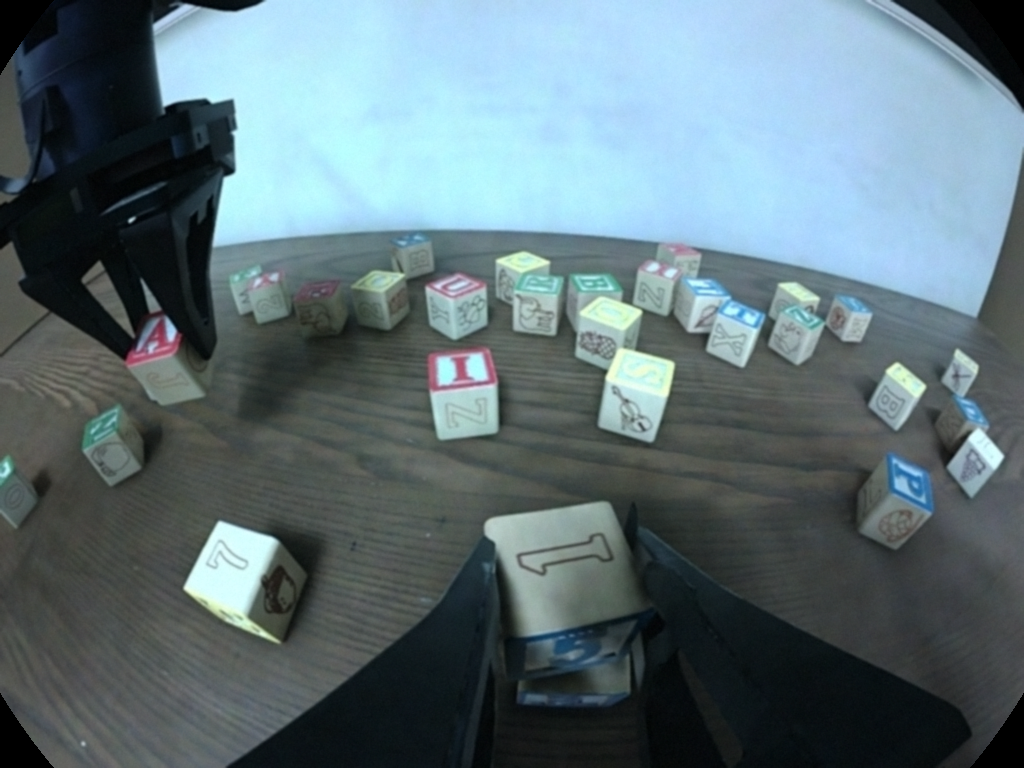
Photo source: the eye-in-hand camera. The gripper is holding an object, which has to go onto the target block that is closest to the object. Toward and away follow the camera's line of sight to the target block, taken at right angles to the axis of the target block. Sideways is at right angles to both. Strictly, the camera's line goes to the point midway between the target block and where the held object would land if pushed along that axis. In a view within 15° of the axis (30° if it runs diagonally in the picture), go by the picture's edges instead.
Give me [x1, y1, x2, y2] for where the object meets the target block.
[430, 458, 740, 768]
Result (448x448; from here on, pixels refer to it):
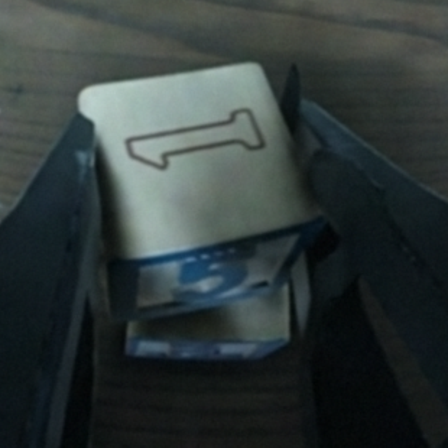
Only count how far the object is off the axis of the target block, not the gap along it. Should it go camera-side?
Yes.
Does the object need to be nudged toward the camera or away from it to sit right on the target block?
Toward it
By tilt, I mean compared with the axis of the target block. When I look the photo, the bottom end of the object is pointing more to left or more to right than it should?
right
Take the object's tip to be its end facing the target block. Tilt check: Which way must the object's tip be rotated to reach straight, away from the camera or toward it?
The tip must be rotated 5.5° away from the camera.
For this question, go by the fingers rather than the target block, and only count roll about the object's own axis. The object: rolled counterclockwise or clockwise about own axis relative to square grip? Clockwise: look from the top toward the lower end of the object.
counterclockwise
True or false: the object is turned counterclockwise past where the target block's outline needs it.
True
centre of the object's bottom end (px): x=180, y=236
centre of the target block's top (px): x=213, y=266
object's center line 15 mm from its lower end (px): x=187, y=198
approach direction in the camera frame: [0.00, 0.78, 0.63]
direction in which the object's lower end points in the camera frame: [0.00, 0.84, 0.54]
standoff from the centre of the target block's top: 6.4 mm
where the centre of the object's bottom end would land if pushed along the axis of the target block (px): x=177, y=246
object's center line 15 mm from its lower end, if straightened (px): x=189, y=207
